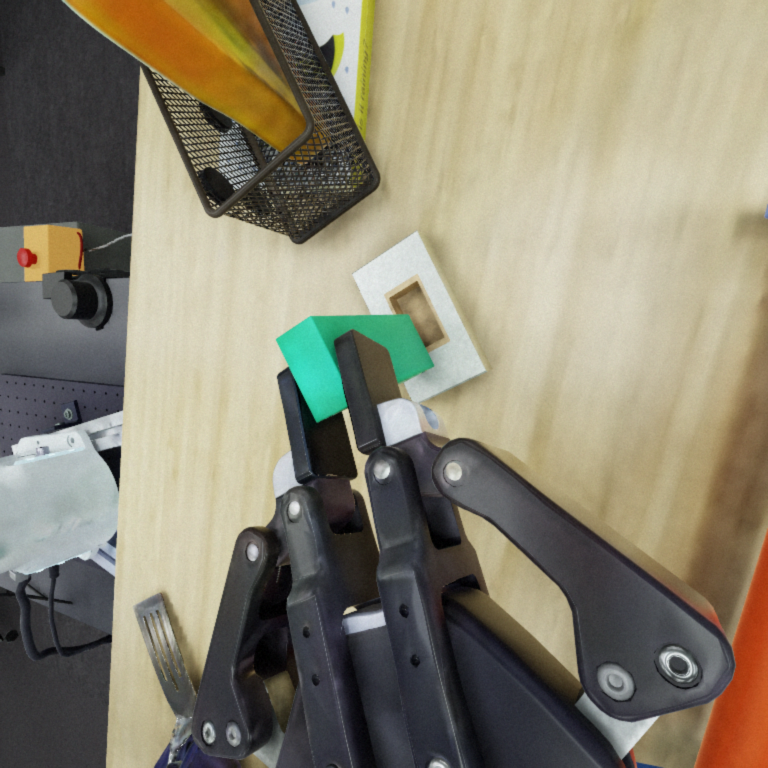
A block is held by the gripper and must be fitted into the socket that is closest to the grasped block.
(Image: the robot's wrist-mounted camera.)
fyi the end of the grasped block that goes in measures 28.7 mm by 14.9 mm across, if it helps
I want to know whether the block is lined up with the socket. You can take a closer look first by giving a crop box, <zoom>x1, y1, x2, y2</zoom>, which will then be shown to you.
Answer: <zoom>240, 230, 480, 470</zoom>
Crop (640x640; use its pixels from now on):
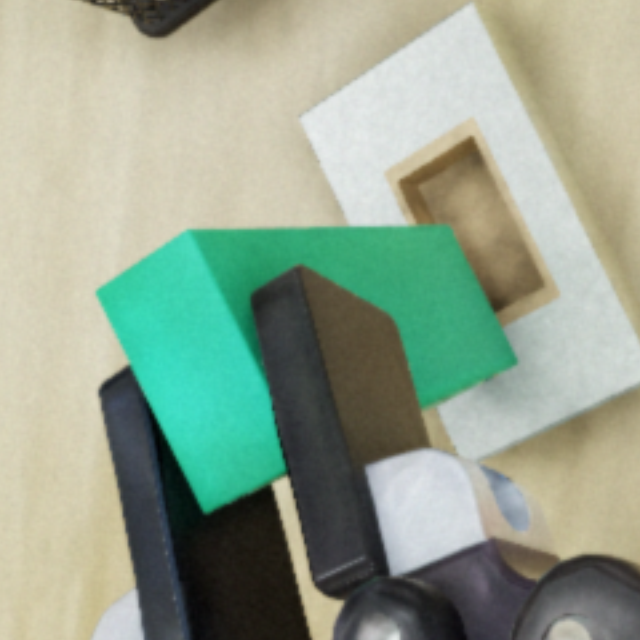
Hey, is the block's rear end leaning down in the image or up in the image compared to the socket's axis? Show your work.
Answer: Leading end at x=450, y=312
50 mm back along its center line: x=339, y=337
If it were straight, that would be at x=330, y=321
The difference has a component of 15.8 px down in the image
At about 6.98 px/mm, that's 15.8 / 6.98 = 2.3 mm
Its rear end leans asin(2.3 / 50) = 3° that way, so its leading end points up in the image
Answer: down
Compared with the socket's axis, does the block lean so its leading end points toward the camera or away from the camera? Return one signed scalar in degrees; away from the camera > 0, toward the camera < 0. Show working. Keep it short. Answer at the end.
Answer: Leading end at x=450, y=312
50 mm back along its center line: x=339, y=337
If it were straight, that would be at x=330, y=321
The difference has a component of 9.1 px toward the camera
At about 6.28 px/mm, that's 9.1 / 6.28 = 1.4 mm
Its rear end leans asin(1.4 / 50) = 2° that way, so its leading end points away from the camera
Answer: +2
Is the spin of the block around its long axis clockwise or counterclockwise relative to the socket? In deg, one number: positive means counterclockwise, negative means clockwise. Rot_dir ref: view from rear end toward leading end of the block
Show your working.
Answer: Across its leading end, its midline runs from x=415, y=242 to x=486, y=381
Matched to the socket, that would run from x=416, y=242 to x=485, y=381
So it's rolled about 0°
Answer: 0
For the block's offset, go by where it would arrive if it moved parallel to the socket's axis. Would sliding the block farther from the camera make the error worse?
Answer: Yes
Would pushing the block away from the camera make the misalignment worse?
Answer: Yes
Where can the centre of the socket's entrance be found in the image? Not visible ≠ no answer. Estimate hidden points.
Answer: x=469, y=232
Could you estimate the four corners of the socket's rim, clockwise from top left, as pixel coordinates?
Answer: x=396, y=181, x=472, y=134, x=546, y=286, x=466, y=328
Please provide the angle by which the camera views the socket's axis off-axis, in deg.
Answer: 19
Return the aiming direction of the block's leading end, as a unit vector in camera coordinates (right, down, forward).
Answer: [0.37, -0.15, 0.92]
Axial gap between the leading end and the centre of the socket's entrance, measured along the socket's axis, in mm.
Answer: 3.6 mm
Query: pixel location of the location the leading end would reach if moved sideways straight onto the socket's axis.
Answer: x=463, y=231
